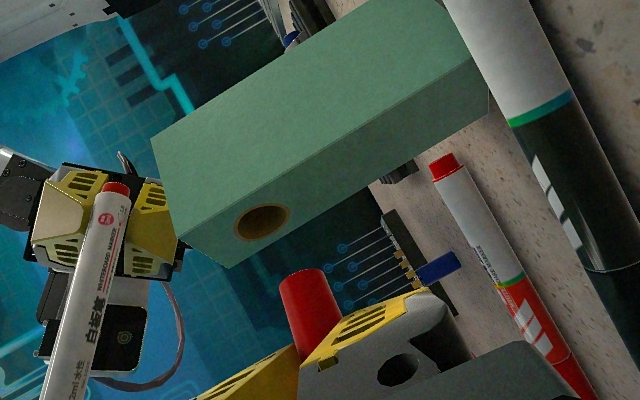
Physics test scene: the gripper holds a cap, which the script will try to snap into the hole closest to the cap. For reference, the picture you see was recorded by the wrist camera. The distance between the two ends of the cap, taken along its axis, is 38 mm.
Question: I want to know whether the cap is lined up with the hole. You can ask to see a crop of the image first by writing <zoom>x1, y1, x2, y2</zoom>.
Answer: <zoom>150, 180, 360, 390</zoom>
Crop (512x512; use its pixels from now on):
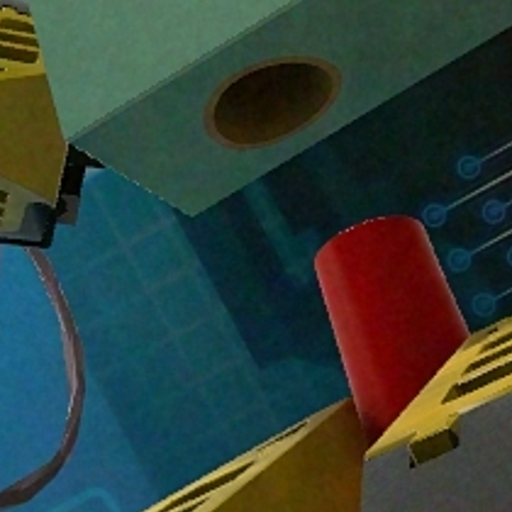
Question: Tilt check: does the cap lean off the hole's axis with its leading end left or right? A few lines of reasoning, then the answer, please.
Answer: Leading end at [369, 246]
20 mm back along its center line: [419, 387]
If it were straight, that would be at [430, 383]
The difference has a component of 12.2 px left
At about 8.22 px/mm, that's 12.2 / 8.22 = 1.5 mm
Its tail end leans asin(1.5 / 20) = 4° that way, so its leading end points right
Final answer: right
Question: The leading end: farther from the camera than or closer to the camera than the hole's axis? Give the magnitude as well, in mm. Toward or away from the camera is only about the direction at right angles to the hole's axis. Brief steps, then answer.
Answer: Leading end at [369, 246], hole at [272, 103]
Gap along the axis ≈ 21.3 mm
Pushed straight in, it lands at [314, 124]
Its miss has a component of 35.6 px farther from the camera
Scale that way ≈ 3.88 px/mm
Offset = 35.6 / 3.88 = 9.2 mm
Final answer: farther, 9.2 mm
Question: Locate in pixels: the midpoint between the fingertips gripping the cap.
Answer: [437, 387]
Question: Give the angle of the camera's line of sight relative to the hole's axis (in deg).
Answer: 56°
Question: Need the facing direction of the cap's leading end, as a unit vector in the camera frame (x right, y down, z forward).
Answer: [-0.33, -0.75, 0.57]
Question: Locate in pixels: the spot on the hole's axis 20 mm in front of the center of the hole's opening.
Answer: [323, 223]
